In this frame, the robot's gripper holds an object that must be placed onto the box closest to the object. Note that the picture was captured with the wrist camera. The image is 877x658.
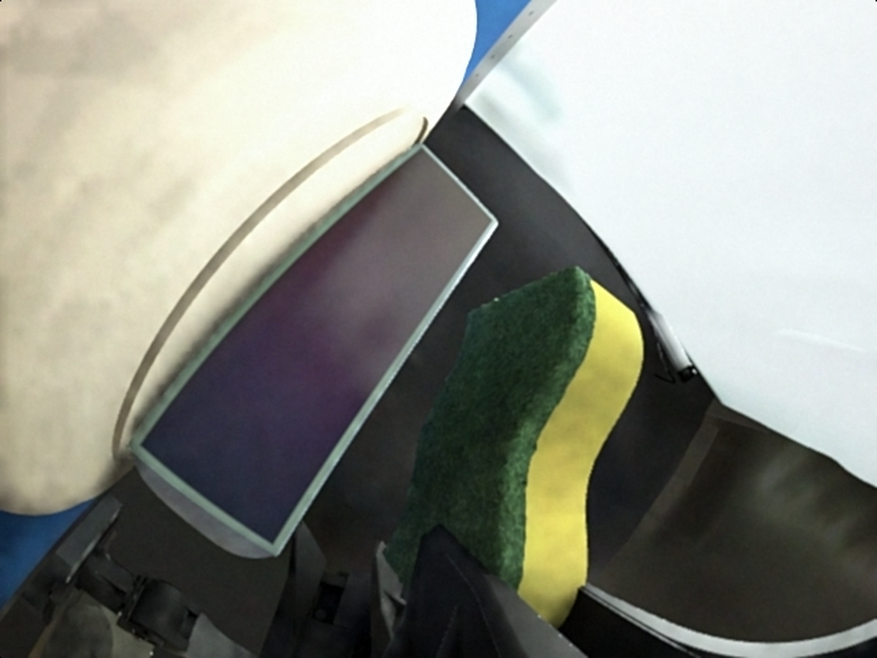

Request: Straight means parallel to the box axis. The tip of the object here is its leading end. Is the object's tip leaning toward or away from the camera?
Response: It's leaning away from the camera.
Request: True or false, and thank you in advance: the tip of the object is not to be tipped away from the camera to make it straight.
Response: True
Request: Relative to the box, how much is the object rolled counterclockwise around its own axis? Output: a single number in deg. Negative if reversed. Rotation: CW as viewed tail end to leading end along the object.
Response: 7
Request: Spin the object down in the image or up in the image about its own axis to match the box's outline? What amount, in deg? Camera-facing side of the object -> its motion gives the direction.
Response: 7° up
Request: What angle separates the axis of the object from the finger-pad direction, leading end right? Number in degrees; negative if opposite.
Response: -90
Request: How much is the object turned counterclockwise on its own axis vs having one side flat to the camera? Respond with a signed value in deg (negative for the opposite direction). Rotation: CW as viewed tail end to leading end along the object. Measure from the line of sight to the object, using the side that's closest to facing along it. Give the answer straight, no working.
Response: -8
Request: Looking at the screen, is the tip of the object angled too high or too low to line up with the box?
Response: Too low
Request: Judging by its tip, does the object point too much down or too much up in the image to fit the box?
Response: down
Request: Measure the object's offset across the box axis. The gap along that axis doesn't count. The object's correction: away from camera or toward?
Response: Away from the camera.
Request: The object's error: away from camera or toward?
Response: Toward the camera.
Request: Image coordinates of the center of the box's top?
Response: (367, 370)
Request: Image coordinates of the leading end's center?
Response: (462, 434)
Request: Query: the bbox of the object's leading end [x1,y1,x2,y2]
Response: [382, 279, 567, 640]
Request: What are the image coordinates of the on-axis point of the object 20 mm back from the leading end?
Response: (514, 454)
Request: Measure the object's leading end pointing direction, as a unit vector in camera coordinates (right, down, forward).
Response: [-0.85, -0.44, -0.28]
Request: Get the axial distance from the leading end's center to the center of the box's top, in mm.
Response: 30
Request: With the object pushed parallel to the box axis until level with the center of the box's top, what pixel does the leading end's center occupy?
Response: (385, 371)
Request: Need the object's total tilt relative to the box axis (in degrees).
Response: 15
